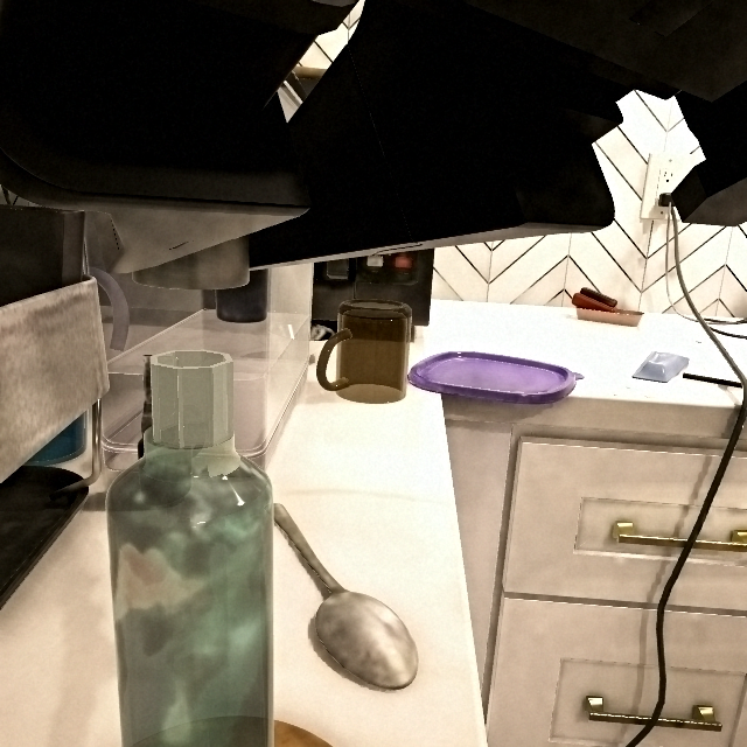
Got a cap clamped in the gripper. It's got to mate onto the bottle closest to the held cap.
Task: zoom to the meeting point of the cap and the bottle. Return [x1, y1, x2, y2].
[120, 230, 290, 400]
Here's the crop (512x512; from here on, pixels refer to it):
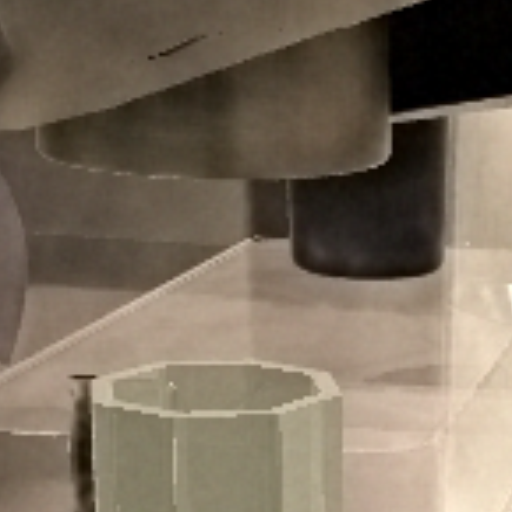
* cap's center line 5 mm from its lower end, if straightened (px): (215, 79)
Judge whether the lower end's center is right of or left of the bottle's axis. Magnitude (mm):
0.4 mm right
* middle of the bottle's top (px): (216, 386)
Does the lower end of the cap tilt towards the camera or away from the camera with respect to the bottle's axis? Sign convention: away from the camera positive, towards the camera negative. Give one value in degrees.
1.4
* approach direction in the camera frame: [-0.05, 0.97, 0.25]
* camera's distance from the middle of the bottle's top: 14.2 cm
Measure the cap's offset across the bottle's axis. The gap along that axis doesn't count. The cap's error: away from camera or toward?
Toward the camera.
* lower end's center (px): (217, 154)
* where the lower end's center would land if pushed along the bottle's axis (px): (222, 396)
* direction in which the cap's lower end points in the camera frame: [-0.06, 0.96, 0.28]
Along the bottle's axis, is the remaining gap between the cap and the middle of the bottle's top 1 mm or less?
no
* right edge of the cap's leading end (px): (389, 157)
